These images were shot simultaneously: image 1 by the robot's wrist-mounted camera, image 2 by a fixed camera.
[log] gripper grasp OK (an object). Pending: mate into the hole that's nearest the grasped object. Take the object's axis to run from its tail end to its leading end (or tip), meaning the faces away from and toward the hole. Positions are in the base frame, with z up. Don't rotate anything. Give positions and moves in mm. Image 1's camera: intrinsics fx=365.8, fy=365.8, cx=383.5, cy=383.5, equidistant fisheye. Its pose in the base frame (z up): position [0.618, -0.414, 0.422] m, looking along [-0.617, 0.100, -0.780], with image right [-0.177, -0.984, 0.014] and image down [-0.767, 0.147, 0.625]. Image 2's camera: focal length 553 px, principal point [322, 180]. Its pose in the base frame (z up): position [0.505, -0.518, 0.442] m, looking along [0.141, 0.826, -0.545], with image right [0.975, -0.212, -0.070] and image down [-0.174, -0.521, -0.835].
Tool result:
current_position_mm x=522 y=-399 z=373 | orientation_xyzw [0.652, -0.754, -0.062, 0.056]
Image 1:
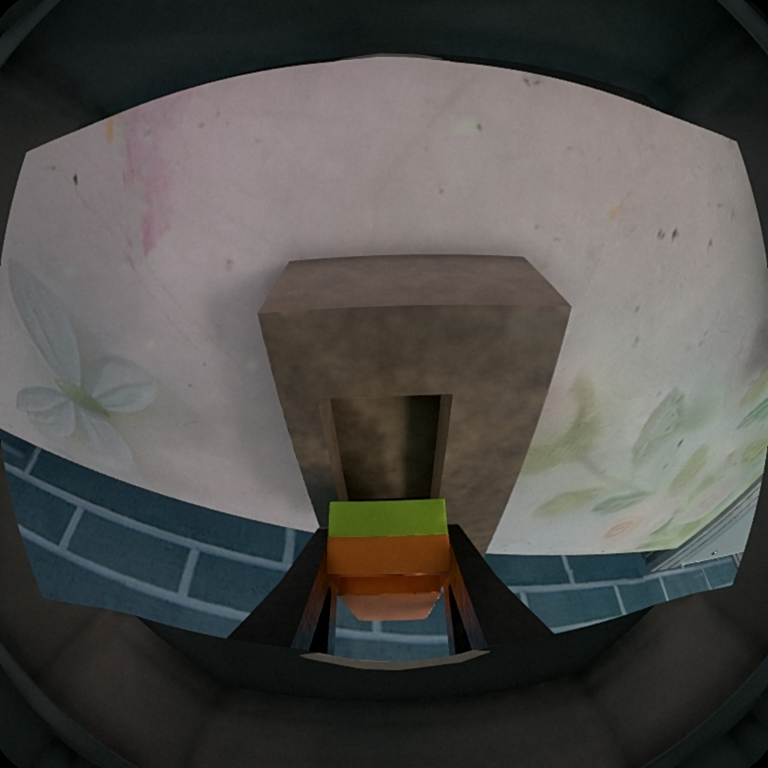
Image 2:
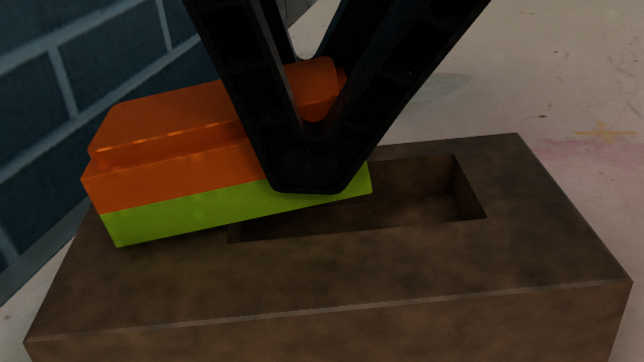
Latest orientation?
[0.652, -0.754, -0.062, 0.056]
